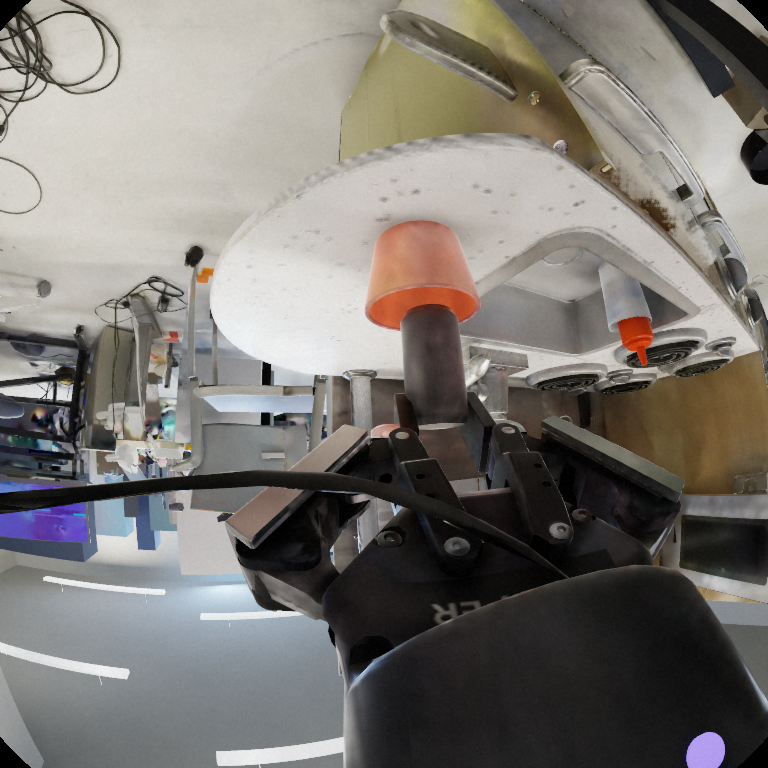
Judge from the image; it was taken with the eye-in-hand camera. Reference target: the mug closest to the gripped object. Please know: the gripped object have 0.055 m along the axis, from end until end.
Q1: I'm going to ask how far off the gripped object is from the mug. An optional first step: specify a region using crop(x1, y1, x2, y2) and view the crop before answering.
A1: crop(370, 250, 570, 450)
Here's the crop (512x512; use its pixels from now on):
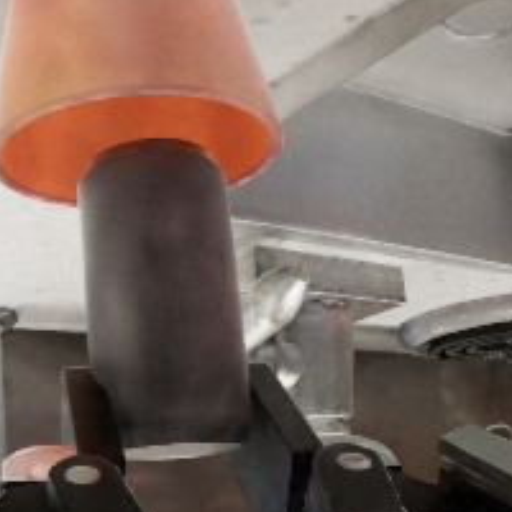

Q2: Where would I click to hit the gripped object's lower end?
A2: (149, 164)

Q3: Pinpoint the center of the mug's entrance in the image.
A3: (136, 158)

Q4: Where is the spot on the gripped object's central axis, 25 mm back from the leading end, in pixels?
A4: (161, 289)

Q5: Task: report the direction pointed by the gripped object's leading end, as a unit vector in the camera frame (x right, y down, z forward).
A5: [-0.05, -0.97, 0.24]

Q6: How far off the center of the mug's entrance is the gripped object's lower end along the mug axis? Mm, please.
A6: 1.4 mm

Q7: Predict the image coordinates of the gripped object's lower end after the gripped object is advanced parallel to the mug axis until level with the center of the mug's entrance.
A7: (148, 157)

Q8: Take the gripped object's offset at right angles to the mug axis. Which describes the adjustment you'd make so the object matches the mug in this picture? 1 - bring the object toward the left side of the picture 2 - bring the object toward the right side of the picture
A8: 1

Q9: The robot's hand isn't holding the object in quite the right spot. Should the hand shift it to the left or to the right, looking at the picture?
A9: It should shift it to the left.
